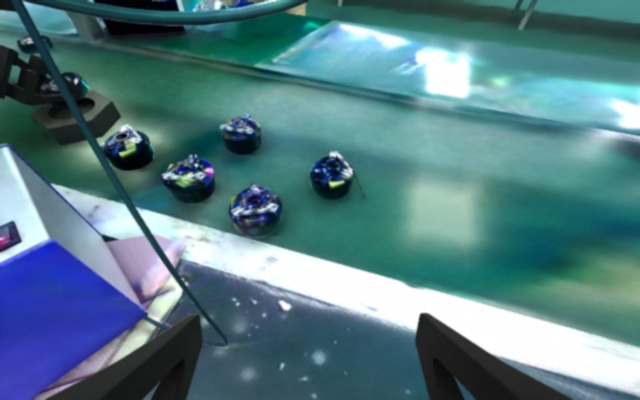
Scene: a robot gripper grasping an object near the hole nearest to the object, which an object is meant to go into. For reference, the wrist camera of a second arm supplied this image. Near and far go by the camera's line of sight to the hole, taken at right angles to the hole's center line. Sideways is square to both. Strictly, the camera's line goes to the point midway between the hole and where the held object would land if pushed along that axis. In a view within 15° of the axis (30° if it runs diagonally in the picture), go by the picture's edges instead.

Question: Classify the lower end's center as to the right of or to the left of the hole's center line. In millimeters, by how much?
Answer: right, 8.5 mm
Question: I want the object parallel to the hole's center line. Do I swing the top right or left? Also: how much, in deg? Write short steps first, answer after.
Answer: Lower end at (69, 94)
10 mm back along its center line: (64, 89)
If it were straight, that would be at (65, 88)
The difference has a component of 1.3 px left
At about 0.72 px/mm, that's 1.3 / 0.72 = 1.8 mm
Its top leans asin(1.8 / 10) = 10° that way, so its lower end points right
=> right, 10°
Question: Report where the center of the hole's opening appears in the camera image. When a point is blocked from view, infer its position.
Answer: (72, 107)
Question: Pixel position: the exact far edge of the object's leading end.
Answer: (62, 85)
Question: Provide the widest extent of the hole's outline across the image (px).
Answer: 48 px
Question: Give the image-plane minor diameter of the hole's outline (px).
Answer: 19 px
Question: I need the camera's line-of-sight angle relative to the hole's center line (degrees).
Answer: 65°
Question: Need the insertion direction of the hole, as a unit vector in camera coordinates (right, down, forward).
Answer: [-0.04, 0.64, 0.76]
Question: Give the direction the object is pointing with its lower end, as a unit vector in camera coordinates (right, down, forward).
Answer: [0.05, 0.50, 0.87]
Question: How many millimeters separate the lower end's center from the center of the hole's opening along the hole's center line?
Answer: 16.2 mm
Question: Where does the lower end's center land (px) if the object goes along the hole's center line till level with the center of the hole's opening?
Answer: (75, 102)
